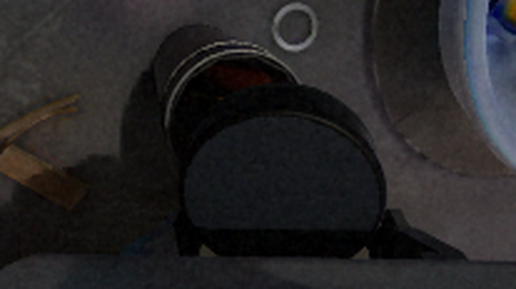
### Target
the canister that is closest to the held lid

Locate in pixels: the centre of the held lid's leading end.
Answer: (277,169)

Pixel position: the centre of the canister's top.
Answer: (239,123)

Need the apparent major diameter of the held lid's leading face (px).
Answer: 190 px

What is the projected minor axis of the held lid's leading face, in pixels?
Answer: 160 px

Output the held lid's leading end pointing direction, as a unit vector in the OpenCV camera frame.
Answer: [0.16, -0.40, 0.90]

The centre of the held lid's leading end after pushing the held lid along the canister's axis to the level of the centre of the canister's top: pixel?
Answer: (252,136)

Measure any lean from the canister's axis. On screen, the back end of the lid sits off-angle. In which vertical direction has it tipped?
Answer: Down

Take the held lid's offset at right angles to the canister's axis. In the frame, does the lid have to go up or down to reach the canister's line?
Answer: It has to go up in the frame.

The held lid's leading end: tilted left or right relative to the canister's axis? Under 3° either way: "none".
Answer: Right

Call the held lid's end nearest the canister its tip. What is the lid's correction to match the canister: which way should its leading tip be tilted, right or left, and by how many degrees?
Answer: Left, 18.6 degrees
